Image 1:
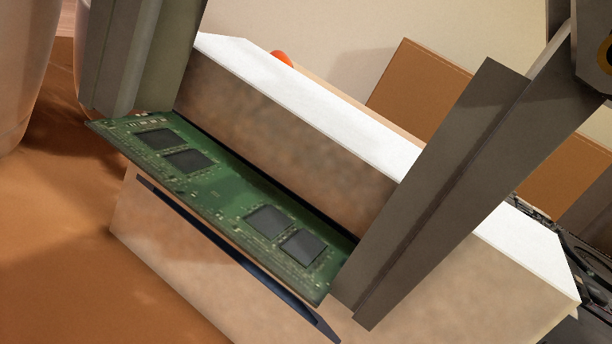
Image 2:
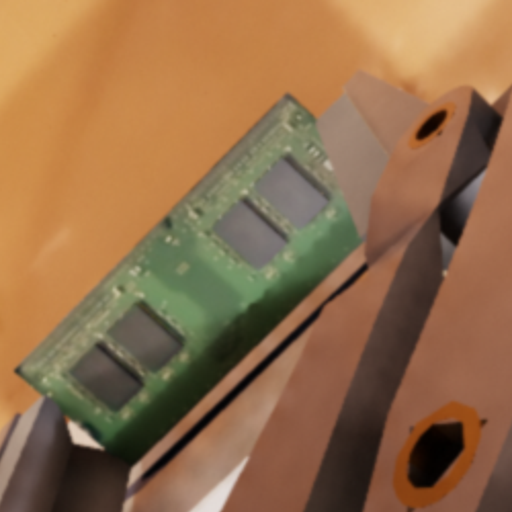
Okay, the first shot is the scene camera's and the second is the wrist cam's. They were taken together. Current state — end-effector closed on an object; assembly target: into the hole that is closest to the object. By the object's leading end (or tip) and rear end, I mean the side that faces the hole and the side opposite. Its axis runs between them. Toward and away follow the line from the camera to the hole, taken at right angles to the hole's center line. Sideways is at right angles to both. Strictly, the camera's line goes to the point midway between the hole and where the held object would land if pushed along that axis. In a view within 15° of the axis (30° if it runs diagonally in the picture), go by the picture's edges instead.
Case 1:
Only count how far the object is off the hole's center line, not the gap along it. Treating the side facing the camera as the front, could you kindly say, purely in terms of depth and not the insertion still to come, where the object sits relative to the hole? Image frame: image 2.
In front of it
